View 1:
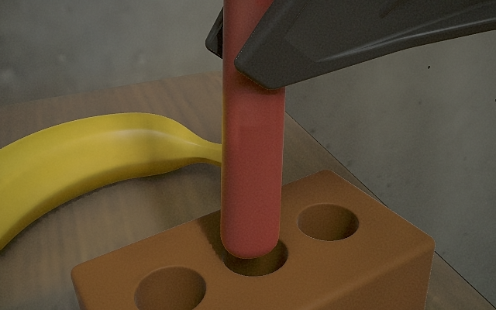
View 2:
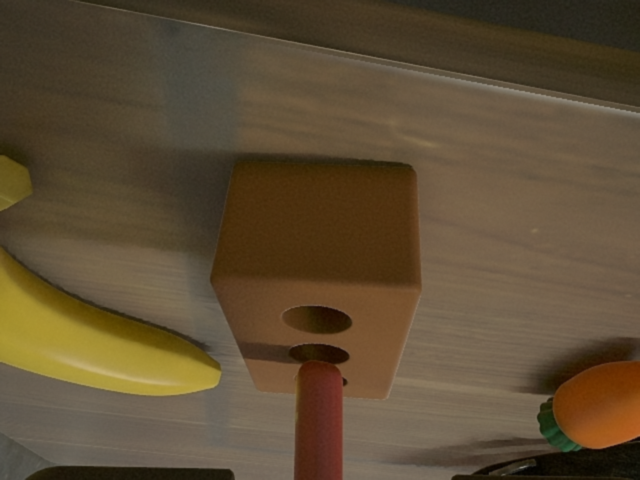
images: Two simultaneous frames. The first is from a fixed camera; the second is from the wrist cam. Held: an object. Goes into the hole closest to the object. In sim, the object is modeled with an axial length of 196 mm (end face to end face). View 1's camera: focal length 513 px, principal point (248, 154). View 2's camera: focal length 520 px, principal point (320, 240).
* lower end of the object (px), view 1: (249, 250)
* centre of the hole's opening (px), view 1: (254, 253)
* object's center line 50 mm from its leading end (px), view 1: (249, 91)
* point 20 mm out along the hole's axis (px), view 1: (252, 198)
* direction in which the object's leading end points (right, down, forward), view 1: [0.00, 0.89, 0.45]
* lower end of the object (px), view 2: (319, 363)
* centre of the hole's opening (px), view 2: (318, 354)
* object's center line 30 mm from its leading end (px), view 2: (310, 459)
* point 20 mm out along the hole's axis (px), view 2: (314, 417)
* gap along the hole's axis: 2 mm
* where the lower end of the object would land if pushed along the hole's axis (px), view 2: (319, 357)
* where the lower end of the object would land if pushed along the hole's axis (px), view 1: (249, 256)

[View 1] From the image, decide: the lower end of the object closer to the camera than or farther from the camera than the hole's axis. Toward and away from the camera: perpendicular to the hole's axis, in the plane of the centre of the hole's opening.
closer

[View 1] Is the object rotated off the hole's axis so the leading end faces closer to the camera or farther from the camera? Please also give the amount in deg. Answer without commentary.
closer, 3 deg

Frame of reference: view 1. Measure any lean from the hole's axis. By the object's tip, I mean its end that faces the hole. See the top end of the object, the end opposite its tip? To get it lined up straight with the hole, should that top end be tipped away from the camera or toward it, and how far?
Toward the camera, 3 degrees.

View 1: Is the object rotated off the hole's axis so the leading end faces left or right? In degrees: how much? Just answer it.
left, 2 deg

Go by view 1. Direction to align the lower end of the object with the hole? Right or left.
right

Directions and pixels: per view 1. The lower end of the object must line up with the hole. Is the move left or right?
right
